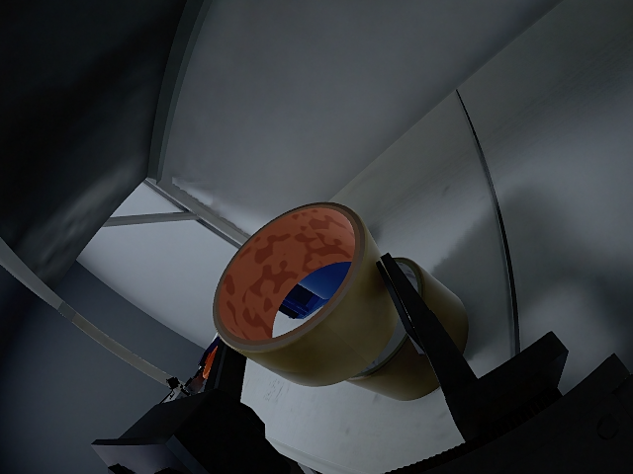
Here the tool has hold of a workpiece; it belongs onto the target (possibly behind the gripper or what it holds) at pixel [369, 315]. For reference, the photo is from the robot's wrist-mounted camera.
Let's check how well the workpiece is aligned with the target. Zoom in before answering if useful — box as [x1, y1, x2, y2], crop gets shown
[230, 184, 520, 474]
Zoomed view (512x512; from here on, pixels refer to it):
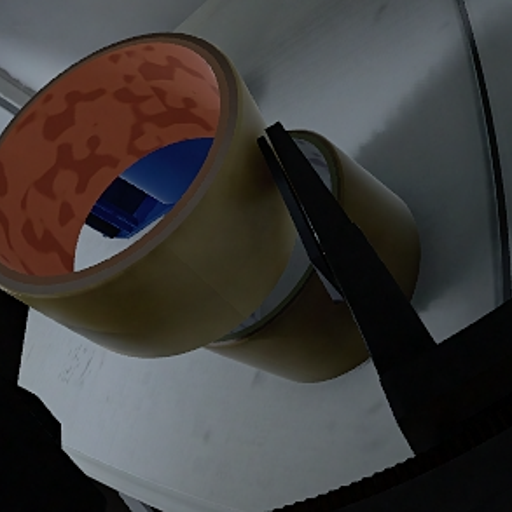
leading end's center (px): (169, 230)
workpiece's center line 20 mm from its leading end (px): (138, 198)
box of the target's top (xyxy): [168, 127, 341, 348]
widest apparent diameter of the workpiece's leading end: 265 px
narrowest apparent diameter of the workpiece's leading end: 202 px
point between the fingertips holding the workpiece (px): (130, 229)
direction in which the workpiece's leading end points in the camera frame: [0.49, 0.66, 0.57]
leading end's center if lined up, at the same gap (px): (189, 199)
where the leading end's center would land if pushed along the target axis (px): (226, 261)

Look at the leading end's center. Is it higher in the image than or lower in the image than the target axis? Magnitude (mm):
12.0 mm lower

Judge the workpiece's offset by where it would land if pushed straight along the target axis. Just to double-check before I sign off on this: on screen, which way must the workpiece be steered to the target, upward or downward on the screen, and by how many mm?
Upward, 12.0 mm

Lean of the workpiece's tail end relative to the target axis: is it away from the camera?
no

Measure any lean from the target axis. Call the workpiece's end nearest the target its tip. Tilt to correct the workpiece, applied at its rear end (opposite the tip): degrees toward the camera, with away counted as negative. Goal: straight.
-24°

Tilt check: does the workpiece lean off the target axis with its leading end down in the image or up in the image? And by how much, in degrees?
11° down

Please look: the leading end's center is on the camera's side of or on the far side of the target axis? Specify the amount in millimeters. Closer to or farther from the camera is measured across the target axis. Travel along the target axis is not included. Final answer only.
0.8 mm to the far side
